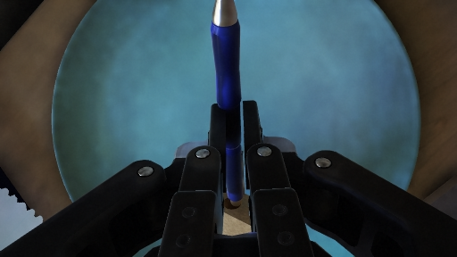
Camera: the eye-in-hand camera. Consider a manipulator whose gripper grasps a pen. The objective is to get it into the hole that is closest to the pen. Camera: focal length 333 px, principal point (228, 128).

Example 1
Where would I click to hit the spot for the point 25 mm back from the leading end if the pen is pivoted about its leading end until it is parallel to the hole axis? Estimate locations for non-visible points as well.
(234, 171)
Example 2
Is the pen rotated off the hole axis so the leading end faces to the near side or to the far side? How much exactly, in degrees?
Far side, 16°
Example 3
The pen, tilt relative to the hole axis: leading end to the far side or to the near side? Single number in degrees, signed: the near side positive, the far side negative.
-16
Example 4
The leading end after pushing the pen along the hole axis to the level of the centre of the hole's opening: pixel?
(236, 204)
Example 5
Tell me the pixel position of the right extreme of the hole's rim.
(241, 202)
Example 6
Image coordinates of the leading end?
(236, 202)
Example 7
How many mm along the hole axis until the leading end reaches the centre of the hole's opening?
2.0 mm
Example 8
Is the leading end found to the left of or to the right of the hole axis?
Right
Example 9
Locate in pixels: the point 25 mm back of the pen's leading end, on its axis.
(234, 179)
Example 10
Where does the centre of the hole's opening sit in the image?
(232, 202)
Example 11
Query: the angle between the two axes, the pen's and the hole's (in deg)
16°
